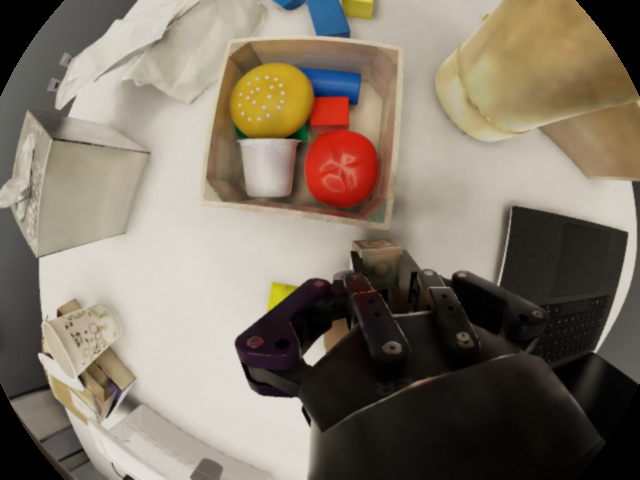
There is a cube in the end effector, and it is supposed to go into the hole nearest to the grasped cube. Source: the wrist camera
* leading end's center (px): (375, 282)
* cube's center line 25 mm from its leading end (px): (375, 248)
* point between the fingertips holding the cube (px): (377, 262)
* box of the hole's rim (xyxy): [349, 286, 396, 304]
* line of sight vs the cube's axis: 69°
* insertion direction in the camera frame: [0.04, 0.98, 0.18]
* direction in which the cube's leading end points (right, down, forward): [0.04, 0.98, 0.19]
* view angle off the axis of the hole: 67°
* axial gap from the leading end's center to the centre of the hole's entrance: 6.4 mm
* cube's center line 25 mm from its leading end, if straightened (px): (375, 248)
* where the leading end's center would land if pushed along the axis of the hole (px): (374, 290)
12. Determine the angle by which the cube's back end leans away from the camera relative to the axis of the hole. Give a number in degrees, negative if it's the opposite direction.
-1
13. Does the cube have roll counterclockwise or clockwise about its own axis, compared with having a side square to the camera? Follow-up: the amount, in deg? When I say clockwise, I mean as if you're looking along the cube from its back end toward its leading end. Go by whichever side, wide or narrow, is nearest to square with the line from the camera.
counterclockwise, 17°
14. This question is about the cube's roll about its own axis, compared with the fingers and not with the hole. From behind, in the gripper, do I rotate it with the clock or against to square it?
with
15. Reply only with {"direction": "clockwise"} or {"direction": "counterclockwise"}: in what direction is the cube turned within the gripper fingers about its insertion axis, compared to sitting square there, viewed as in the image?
{"direction": "counterclockwise"}
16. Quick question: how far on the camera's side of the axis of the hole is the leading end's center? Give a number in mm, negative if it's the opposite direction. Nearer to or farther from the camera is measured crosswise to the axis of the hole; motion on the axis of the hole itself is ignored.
-8.0
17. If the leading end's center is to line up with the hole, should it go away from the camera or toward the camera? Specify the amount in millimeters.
toward, 8.0 mm
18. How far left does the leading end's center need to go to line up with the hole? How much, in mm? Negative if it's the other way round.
2.7
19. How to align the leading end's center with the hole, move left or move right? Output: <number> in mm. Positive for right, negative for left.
-2.7
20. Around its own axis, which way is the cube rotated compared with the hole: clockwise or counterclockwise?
counterclockwise
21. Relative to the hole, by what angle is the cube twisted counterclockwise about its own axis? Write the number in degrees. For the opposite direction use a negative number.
9
